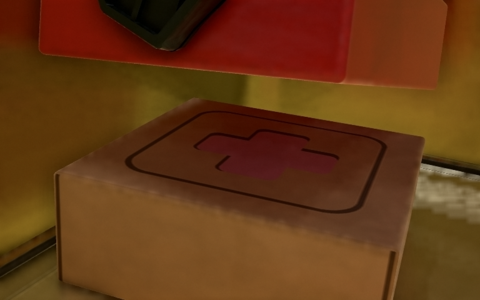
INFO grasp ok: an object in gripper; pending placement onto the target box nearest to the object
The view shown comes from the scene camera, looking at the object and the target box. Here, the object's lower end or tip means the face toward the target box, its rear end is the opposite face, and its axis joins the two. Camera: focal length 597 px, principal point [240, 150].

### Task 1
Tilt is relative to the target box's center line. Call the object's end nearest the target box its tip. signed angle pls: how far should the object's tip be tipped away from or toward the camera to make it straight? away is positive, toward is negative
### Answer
+13°

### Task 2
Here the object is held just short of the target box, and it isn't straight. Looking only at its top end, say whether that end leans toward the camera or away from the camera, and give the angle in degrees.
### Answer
Away from the camera, 13°

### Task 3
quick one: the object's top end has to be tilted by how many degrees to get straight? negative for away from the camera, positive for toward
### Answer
+13°

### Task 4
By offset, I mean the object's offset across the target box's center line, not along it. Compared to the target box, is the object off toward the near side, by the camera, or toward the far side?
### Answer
Toward the far side, 12.9 mm.

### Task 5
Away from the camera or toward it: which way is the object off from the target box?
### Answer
away

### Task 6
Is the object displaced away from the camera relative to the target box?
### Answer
Yes

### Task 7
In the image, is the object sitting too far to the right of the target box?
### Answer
Yes
